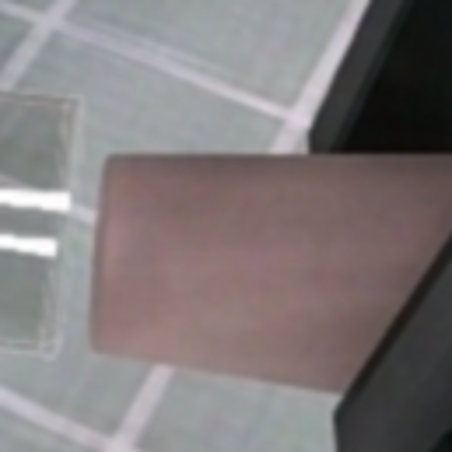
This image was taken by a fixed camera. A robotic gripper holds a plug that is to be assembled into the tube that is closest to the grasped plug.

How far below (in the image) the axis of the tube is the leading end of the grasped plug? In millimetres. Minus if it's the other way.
1.7
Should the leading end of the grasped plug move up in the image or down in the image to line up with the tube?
up
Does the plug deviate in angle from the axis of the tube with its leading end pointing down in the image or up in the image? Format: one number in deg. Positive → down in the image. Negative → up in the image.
1
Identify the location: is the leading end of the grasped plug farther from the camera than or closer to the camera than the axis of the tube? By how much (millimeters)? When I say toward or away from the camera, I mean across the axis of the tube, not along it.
Unclear from this view: probably between 3.0 mm farther and 33.0 mm farther. A closer look or another angle would help.
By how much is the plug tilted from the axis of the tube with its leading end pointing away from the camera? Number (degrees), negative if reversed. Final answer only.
0
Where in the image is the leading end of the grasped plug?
(96, 252)
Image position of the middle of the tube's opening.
(70, 227)
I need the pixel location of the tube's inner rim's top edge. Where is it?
(81, 112)
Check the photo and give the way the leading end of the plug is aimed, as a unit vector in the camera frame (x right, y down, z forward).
[-1.00, -0.08, 0.03]
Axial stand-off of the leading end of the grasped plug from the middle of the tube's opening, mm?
2.5 mm
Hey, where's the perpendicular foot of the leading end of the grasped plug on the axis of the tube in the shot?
(103, 230)
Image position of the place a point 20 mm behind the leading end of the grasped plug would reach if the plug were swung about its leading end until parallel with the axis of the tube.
(356, 280)
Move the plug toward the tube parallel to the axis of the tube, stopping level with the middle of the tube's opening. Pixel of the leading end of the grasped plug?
(64, 249)
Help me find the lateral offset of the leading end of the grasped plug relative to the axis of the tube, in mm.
7.5 mm
